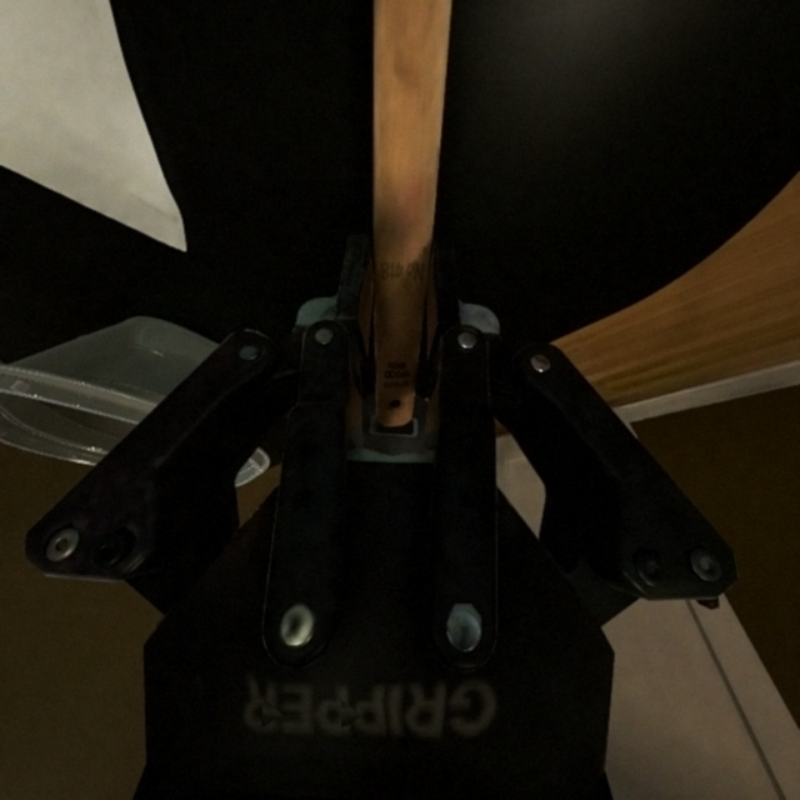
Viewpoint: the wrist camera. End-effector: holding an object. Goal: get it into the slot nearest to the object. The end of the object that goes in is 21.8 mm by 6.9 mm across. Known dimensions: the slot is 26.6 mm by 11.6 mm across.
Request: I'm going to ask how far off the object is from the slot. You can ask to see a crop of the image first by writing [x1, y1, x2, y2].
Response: [320, 350, 460, 490]
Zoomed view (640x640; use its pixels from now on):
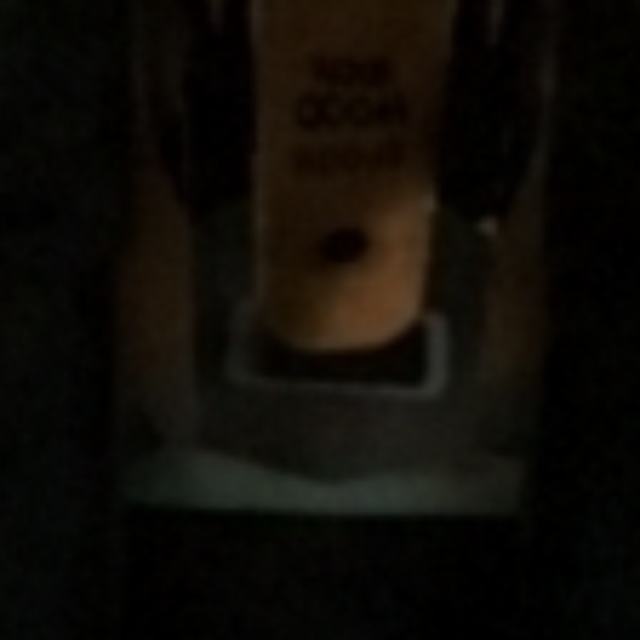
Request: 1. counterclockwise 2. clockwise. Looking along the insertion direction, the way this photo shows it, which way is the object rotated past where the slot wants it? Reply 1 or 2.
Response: 1
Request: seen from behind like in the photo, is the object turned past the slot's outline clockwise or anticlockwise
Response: anticlockwise
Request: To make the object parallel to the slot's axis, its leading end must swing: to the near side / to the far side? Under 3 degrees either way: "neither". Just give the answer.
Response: Far side
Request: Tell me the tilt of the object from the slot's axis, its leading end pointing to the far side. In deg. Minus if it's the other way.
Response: -12
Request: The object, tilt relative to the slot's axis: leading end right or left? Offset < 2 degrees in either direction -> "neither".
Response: neither
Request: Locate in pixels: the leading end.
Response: (337,335)
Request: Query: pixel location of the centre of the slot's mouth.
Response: (337,347)
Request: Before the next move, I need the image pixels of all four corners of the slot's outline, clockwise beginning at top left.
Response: (250,305), (431,318), (428,390), (240,376)
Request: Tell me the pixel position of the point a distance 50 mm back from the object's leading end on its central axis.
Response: (351,37)
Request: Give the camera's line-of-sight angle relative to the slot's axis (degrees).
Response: 28 degrees
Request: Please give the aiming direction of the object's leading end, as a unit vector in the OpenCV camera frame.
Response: [-0.05, 0.72, 0.69]
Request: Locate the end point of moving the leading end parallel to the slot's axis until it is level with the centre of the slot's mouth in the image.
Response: (337,347)
